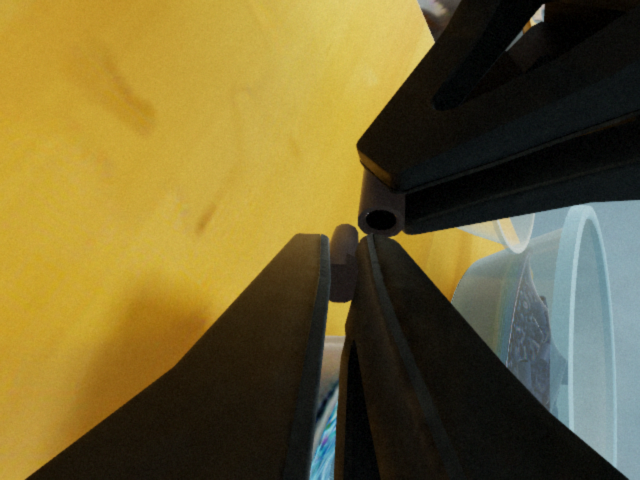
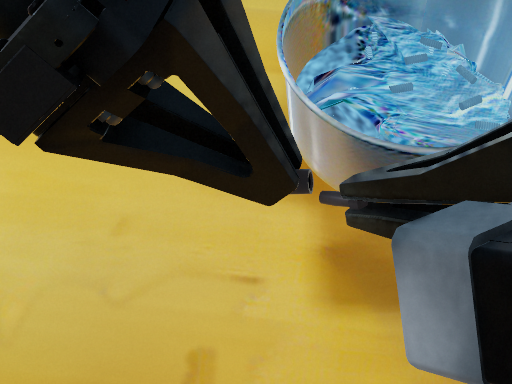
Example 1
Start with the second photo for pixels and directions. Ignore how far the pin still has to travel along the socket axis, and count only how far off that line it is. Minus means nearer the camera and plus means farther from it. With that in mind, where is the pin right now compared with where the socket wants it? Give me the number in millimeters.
+2.4 mm
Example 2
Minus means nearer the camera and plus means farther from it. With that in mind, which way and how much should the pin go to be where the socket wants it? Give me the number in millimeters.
-2.4 mm
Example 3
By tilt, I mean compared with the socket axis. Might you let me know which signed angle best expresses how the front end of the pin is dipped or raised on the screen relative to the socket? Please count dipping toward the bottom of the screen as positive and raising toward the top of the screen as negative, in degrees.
-6°
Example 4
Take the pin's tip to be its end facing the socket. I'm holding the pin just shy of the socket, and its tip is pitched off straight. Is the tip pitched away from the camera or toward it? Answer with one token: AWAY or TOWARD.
AWAY
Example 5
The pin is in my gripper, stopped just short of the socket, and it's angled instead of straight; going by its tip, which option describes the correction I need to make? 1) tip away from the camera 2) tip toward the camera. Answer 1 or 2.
2
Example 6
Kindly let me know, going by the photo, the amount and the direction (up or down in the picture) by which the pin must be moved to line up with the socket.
Up, 5.4 mm
